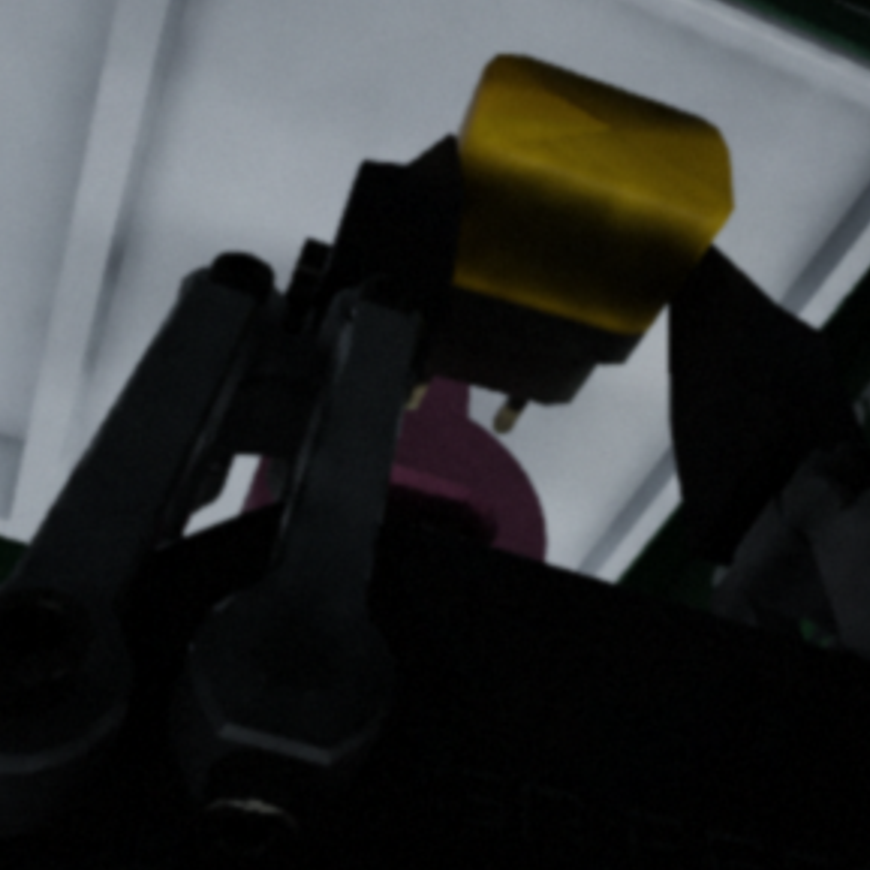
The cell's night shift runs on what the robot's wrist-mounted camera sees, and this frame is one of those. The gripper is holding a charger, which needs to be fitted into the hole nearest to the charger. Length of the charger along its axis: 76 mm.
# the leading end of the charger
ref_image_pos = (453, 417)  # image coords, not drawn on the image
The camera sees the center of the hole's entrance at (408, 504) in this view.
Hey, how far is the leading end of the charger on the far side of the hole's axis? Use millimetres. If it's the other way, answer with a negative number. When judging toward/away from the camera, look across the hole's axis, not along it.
-2.9

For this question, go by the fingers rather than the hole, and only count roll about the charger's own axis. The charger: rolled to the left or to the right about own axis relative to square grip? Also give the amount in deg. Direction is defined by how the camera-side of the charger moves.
Right, 3.1°

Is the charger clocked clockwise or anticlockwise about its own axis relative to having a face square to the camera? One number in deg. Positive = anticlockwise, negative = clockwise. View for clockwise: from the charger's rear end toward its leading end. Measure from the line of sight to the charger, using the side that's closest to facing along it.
17.2

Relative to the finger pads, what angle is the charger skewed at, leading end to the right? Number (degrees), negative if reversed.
1.4

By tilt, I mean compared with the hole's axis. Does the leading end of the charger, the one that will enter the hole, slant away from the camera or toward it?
away

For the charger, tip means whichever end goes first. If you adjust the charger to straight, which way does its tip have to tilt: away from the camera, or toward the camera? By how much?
Toward the camera, 8.7 degrees

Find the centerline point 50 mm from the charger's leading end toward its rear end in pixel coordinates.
(548, 246)

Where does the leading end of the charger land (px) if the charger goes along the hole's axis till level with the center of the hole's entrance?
(402, 513)

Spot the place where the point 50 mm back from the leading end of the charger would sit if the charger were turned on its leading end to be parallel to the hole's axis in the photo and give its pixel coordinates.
(558, 218)
